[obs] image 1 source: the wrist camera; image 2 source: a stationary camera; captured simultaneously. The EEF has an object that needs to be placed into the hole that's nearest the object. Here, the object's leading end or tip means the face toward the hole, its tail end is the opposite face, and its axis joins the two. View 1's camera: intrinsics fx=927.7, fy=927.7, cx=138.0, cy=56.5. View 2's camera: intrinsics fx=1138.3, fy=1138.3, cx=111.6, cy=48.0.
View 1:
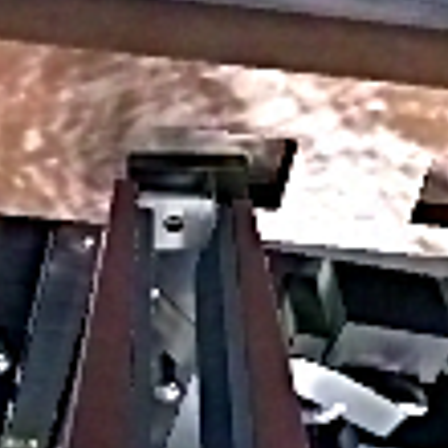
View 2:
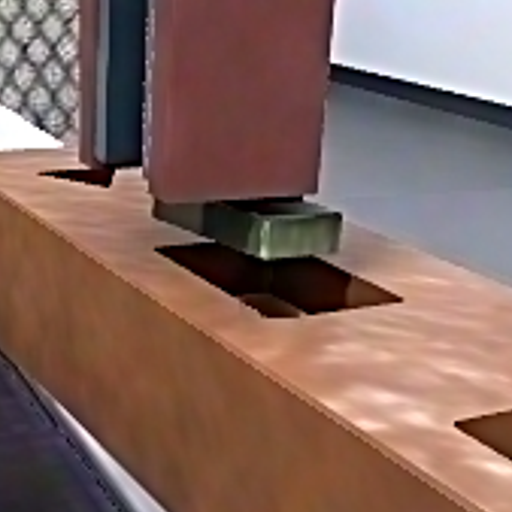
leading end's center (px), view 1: (186, 179)
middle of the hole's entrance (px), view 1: (217, 169)
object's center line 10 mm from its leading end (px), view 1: (188, 211)
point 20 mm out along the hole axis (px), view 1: (225, 239)
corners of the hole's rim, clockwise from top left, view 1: (152, 124), (299, 140), (279, 211), (139, 197)
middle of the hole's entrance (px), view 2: (271, 272)
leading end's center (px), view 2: (241, 233)
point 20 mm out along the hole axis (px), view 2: (279, 113)
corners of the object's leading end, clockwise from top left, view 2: (149, 216), (224, 211), (342, 252), (262, 259)
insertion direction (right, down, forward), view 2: [-0.03, 0.99, 0.11]
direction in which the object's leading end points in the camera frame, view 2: [-0.08, 0.99, 0.06]
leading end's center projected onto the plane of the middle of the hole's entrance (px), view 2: (240, 259)
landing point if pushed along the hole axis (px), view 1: (186, 168)

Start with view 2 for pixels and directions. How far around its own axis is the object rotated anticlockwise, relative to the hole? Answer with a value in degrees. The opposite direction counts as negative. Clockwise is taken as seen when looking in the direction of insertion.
7.5

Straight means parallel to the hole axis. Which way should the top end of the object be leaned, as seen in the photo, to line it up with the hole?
Left

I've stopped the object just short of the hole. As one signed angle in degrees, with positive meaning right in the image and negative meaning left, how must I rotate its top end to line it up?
-2.2°

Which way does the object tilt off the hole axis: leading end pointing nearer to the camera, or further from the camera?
nearer

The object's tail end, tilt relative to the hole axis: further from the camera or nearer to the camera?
further

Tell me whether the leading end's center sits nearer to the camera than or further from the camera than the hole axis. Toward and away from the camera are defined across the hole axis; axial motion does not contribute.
further

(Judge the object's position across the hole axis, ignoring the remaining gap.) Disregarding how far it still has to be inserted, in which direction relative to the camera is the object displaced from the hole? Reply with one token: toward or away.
away

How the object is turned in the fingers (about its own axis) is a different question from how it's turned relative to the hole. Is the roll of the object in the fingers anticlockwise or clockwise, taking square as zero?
anticlockwise

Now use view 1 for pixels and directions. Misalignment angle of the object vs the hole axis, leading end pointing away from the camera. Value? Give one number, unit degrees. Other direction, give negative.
3.7

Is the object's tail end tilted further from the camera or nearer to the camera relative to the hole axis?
nearer
